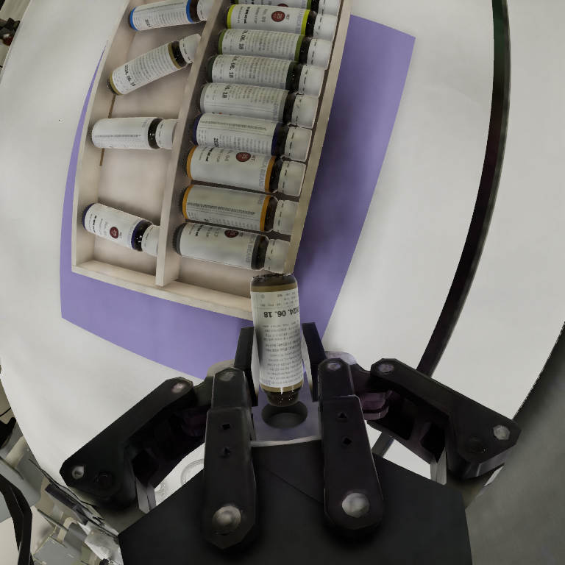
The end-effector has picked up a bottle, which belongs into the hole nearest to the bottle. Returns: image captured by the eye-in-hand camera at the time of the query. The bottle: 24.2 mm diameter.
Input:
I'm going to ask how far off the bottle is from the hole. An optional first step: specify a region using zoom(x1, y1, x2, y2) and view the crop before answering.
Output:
zoom(170, 260, 390, 480)
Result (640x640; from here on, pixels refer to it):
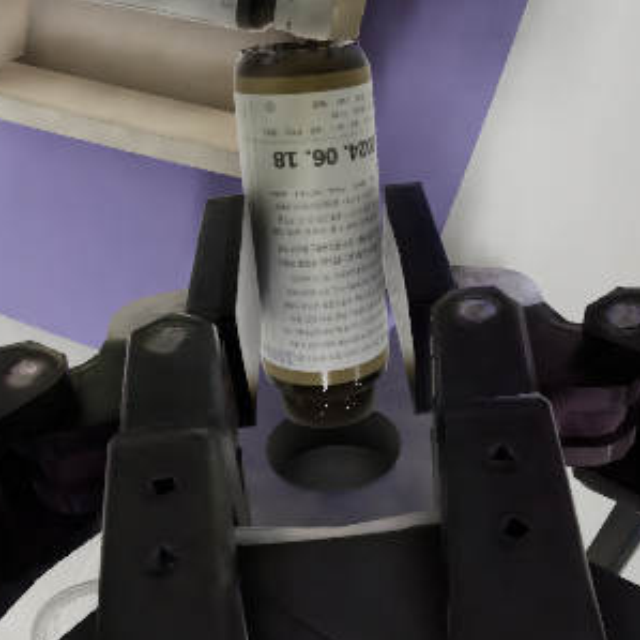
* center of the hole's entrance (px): (333, 445)
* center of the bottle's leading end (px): (329, 404)
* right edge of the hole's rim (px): (401, 438)
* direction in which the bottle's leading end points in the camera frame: [0.08, 0.99, 0.11]
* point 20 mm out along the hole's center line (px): (326, 369)
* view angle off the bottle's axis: 60°
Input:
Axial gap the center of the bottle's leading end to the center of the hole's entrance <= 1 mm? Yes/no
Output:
no
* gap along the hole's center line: 12.7 mm
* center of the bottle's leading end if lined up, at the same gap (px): (329, 398)
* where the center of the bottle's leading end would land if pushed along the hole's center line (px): (333, 450)
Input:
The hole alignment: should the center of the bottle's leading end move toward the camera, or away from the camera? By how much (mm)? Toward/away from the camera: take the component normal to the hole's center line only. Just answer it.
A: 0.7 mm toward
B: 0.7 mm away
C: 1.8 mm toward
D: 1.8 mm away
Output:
D
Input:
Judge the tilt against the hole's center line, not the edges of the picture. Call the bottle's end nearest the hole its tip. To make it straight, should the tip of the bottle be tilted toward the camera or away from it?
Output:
The tip should be tilted 10° away from the camera.
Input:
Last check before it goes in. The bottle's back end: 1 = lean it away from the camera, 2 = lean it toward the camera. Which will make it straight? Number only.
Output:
2
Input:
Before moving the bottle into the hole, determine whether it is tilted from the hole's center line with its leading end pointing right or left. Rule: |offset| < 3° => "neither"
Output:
neither
